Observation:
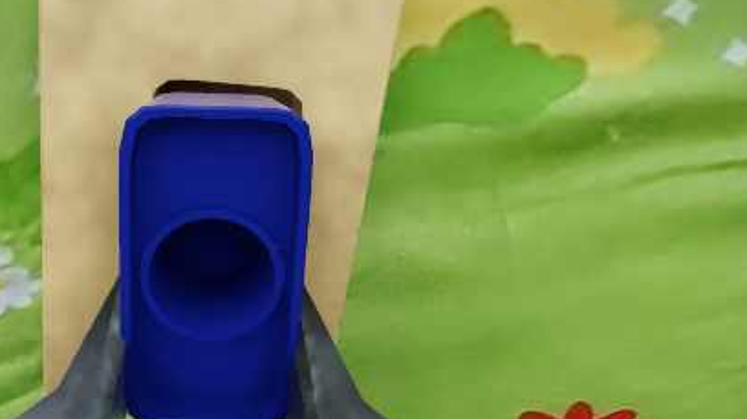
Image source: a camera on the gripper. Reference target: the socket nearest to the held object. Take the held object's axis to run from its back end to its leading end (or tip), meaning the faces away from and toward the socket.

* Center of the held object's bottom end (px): (210, 222)
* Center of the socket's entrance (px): (215, 220)
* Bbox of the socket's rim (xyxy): [135, 76, 310, 341]
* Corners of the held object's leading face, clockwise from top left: (145, 90), (284, 94), (268, 339), (145, 335)
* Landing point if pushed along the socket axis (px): (210, 218)
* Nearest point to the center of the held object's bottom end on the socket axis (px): (215, 224)
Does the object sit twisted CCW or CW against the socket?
It sits twisted 3.4° CCW.
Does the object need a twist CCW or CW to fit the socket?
It needs a 3.4° twist CW.
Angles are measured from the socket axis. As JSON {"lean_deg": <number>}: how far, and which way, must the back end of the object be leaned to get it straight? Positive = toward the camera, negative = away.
{"lean_deg": -3.9}
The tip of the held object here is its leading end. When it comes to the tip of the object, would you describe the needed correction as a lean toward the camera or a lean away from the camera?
Toward
